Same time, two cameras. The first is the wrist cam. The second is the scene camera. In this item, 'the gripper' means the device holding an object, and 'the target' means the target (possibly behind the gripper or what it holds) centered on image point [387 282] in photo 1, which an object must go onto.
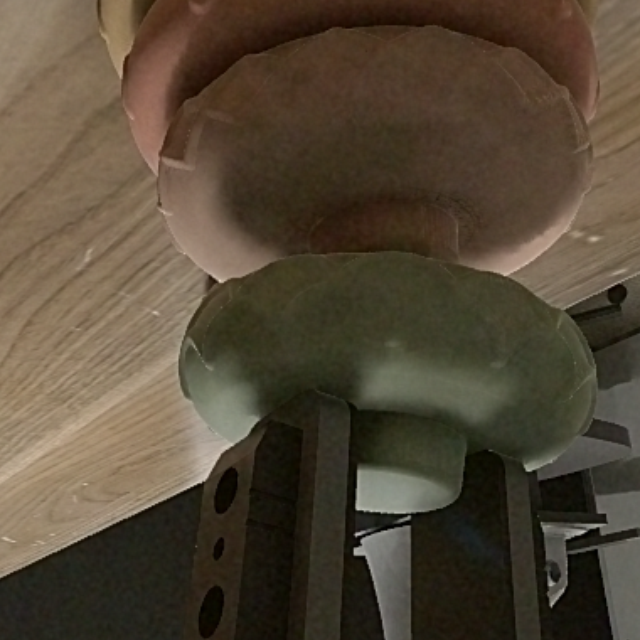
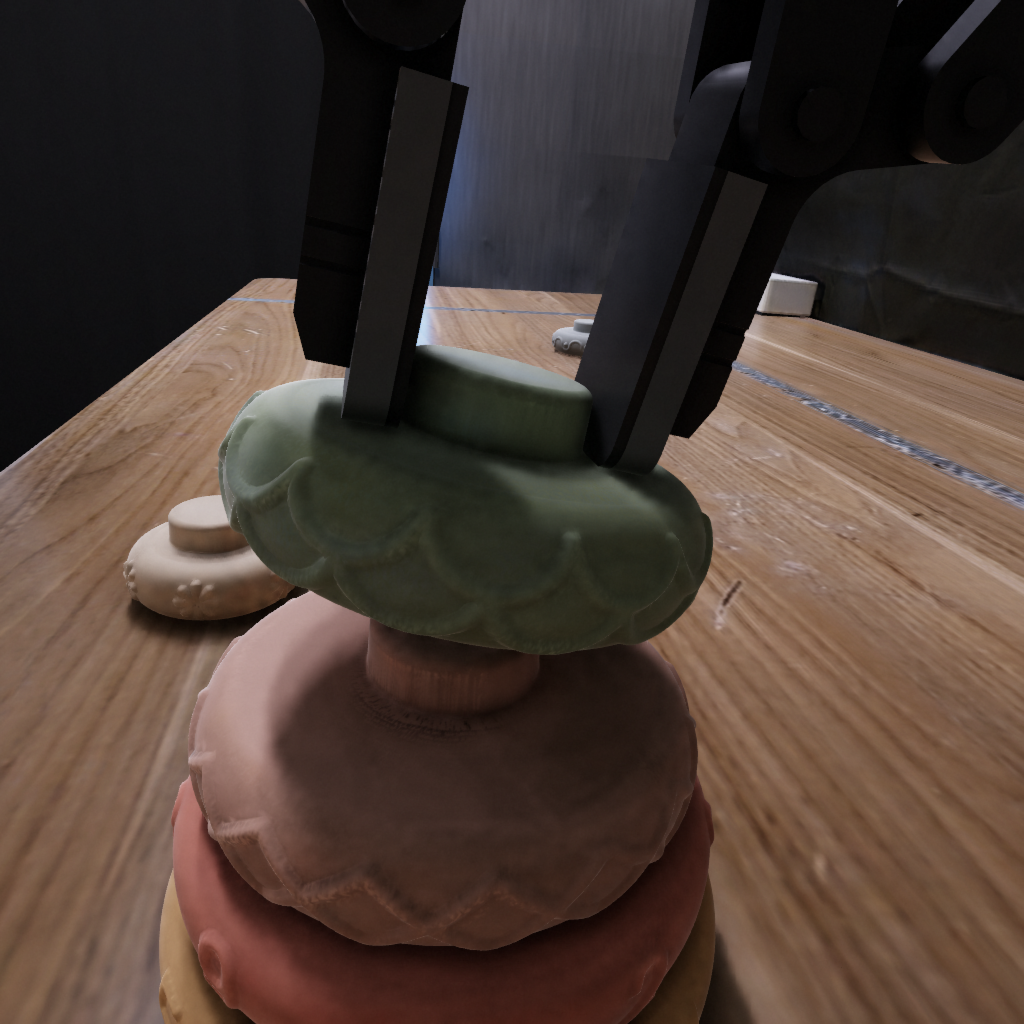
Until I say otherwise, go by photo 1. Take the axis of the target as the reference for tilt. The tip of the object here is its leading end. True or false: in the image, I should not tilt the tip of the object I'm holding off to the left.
False
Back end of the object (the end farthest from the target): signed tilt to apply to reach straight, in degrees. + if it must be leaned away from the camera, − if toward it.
5°
